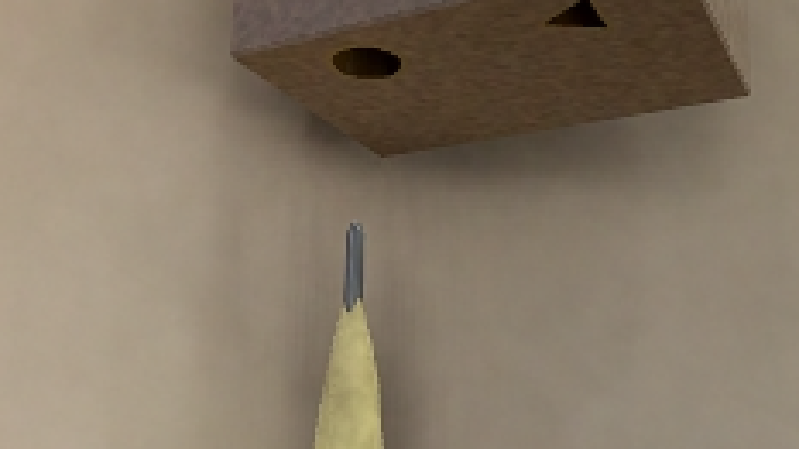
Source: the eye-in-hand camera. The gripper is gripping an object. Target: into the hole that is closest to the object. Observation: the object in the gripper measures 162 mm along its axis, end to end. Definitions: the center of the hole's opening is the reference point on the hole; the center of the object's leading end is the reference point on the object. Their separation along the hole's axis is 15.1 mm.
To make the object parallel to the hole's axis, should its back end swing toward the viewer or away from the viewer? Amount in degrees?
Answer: 0°
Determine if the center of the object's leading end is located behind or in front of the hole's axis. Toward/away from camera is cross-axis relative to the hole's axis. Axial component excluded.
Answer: behind
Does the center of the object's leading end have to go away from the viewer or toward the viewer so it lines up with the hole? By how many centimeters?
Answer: toward, 0.77 cm
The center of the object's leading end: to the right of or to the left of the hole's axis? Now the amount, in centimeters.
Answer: left, 0.04 cm
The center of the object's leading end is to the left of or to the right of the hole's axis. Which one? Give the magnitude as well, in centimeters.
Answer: left, 0.04 cm
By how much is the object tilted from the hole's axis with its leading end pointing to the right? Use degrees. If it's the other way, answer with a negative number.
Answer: -1
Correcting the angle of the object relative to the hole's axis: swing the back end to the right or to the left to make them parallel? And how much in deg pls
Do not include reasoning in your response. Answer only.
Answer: left, 1°
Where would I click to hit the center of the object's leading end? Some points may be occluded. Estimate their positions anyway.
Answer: (356, 222)
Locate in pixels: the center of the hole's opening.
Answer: (366, 63)
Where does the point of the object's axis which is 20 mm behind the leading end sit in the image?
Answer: (350, 403)
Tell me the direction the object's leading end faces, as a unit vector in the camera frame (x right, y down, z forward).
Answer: [0.02, -0.98, 0.18]
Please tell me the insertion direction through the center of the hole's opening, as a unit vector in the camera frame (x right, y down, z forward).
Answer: [0.03, -0.98, 0.19]
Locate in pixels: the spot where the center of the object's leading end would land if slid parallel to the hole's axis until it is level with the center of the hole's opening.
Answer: (362, 93)
